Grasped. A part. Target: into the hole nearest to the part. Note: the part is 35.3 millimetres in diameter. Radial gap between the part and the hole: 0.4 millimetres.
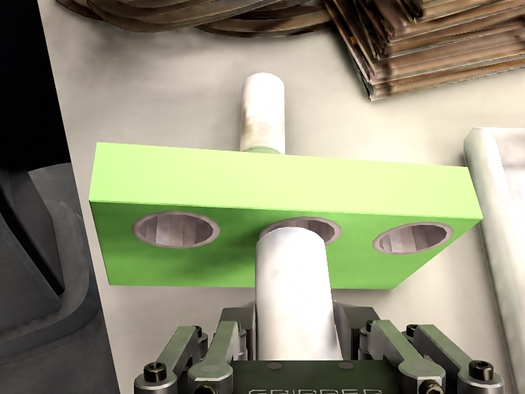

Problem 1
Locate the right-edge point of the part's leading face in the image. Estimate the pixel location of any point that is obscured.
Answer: (323, 242)
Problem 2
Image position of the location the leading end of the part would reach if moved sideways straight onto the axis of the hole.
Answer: (301, 248)
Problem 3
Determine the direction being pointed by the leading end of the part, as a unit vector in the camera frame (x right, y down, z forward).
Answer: [-0.02, -0.76, 0.65]
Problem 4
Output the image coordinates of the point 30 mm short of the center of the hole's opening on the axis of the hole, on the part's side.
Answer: (305, 290)
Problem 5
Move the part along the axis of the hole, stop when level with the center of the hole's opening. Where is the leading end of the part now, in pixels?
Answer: (288, 232)
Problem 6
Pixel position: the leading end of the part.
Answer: (289, 245)
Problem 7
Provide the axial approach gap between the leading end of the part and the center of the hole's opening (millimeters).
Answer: 7.4
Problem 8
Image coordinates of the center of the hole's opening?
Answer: (300, 235)
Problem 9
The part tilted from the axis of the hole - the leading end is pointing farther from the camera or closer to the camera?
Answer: farther
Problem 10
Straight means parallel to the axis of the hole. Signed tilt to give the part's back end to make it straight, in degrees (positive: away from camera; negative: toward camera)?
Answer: +11°
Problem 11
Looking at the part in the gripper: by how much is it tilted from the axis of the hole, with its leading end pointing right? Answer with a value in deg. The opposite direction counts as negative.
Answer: 1
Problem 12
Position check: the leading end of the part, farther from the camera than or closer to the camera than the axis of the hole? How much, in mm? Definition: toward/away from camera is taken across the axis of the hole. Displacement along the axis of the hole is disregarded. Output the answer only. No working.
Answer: 5.1 mm closer
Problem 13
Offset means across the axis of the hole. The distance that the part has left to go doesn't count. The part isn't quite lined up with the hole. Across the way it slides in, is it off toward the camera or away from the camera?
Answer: toward
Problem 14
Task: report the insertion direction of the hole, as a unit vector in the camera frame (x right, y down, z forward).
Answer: [-0.05, -0.87, 0.49]
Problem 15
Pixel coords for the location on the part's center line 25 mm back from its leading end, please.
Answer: (292, 288)
